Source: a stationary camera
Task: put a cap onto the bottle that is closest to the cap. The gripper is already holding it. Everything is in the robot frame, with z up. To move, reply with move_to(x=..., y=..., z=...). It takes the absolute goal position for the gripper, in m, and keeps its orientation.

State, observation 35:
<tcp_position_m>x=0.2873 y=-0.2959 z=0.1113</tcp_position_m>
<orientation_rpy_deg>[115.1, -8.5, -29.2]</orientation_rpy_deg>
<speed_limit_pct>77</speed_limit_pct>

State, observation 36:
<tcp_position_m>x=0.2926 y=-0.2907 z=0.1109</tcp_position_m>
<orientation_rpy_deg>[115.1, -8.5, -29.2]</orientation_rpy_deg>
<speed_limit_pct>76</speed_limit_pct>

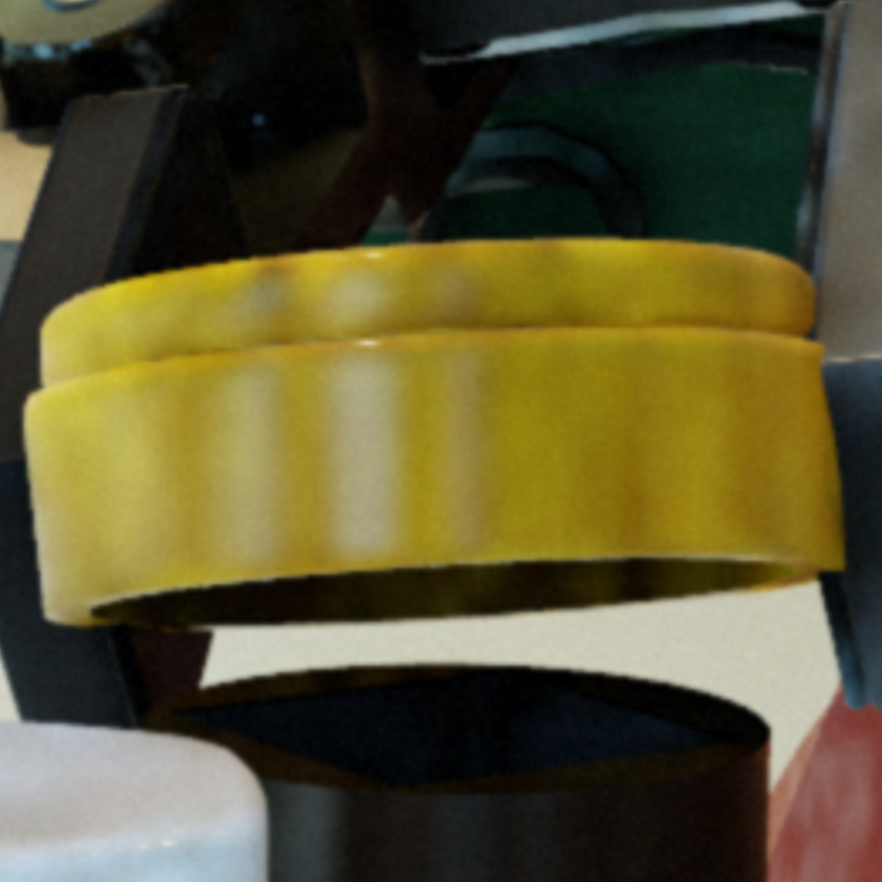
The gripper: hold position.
move_to(x=0.2926, y=-0.2907, z=0.1109)
